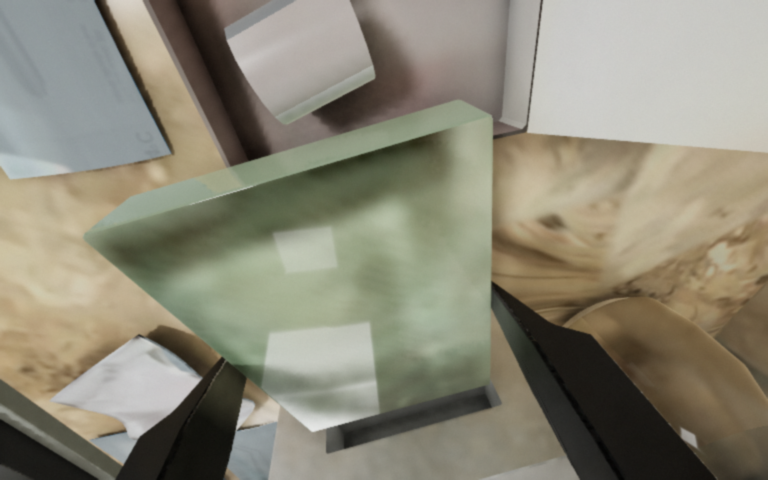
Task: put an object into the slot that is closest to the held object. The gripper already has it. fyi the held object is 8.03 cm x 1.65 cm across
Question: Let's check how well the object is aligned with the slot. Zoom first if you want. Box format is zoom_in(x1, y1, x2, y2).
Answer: zoom_in(130, 20, 590, 480)
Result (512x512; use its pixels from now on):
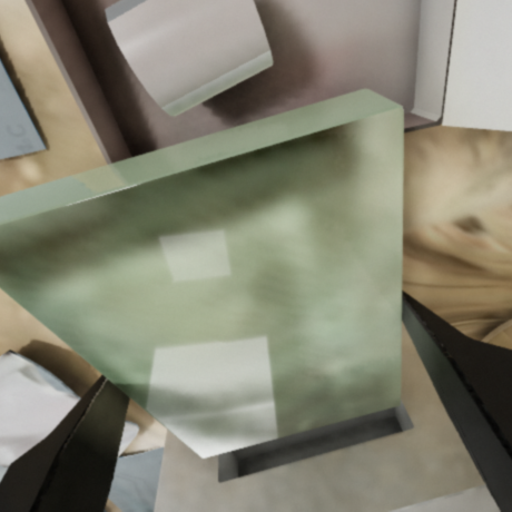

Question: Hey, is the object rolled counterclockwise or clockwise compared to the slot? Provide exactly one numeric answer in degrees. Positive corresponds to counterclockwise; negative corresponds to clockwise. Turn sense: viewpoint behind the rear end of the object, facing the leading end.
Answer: -1

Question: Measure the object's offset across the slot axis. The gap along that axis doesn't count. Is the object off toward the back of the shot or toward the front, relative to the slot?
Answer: Toward the back

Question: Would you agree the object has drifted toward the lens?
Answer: No

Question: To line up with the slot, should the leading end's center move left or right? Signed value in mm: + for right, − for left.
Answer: 2.3

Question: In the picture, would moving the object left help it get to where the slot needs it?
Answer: No

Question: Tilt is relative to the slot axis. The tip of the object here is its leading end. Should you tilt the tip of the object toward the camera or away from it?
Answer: toward

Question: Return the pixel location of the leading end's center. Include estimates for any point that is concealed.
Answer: (297, 411)

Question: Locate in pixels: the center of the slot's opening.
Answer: (311, 432)

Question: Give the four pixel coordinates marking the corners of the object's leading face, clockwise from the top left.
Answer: (204, 416), (384, 367), (402, 406), (202, 459)

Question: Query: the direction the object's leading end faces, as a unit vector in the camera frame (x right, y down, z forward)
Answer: [0.23, 0.76, 0.61]

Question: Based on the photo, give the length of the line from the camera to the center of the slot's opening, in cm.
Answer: 15.2 cm

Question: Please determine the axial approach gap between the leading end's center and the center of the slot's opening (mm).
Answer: 13.6 mm

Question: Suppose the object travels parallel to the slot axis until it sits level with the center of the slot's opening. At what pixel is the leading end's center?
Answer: (303, 427)
